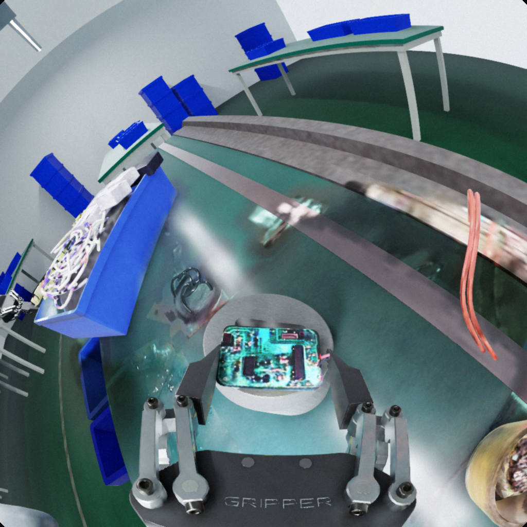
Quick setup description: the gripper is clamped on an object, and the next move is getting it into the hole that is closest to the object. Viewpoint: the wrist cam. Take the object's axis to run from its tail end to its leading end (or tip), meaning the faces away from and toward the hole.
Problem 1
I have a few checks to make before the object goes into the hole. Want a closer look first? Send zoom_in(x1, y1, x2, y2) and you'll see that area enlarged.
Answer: zoom_in(160, 250, 380, 470)
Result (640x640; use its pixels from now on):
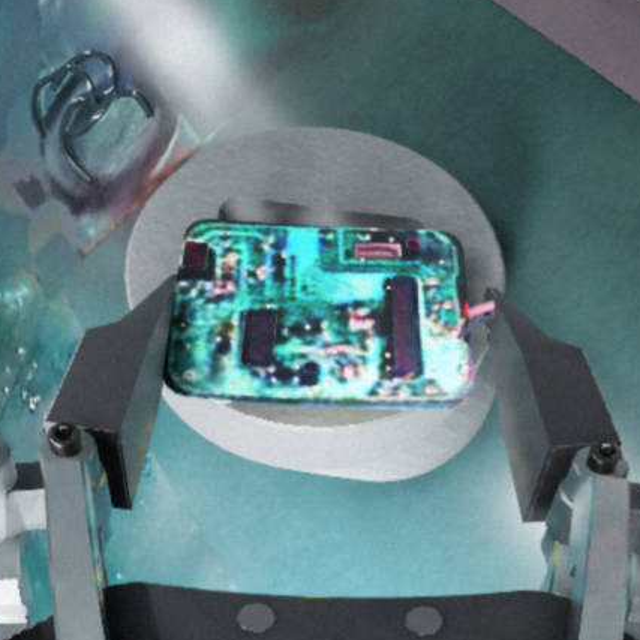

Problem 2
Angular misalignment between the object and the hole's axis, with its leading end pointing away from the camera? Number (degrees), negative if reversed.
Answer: 6.9

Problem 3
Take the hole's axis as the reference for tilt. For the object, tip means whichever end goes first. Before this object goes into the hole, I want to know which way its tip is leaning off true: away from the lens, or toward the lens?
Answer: Away from the lens

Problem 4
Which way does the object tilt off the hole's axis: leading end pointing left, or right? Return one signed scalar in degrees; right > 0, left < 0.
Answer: 0.1

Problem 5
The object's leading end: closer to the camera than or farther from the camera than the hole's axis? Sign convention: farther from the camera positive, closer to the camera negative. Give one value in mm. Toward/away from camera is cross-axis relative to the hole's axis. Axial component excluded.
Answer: -34.9

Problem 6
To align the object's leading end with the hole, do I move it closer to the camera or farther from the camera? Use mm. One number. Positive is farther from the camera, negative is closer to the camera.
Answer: 34.9

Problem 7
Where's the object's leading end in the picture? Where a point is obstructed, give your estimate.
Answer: (322, 354)

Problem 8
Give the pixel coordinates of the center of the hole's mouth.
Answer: (316, 255)

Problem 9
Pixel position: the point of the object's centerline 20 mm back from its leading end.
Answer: (326, 318)

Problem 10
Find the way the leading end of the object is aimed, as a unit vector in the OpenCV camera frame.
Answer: [-0.02, 0.73, 0.68]

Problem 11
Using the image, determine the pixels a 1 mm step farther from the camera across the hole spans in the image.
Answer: 2.9

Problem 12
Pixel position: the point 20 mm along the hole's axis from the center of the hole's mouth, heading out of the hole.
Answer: (320, 207)

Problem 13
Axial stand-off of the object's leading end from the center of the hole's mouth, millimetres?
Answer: 7.2 mm

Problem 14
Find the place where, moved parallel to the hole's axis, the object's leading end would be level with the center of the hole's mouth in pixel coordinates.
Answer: (320, 368)
